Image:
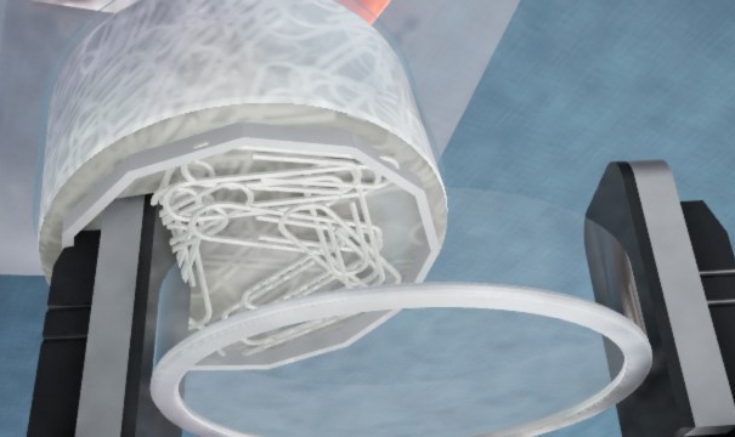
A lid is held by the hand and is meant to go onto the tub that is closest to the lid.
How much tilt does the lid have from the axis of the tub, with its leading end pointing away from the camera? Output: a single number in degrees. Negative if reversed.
-9.4
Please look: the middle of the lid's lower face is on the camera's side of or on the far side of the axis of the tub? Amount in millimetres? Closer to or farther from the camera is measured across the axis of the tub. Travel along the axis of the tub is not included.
camera's side, 4 mm
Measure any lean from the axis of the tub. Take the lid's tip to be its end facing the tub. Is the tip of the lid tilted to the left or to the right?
The tip is tilted to the right.
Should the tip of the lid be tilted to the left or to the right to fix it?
The tip should be tilted to the left.
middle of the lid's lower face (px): (396, 310)
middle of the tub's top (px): (257, 274)
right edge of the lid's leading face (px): (624, 296)
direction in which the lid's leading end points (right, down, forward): [-0.06, -0.86, 0.50]
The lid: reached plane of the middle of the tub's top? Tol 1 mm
no
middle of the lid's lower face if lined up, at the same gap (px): (267, 352)
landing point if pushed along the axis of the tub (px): (377, 234)
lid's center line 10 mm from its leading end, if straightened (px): (413, 375)
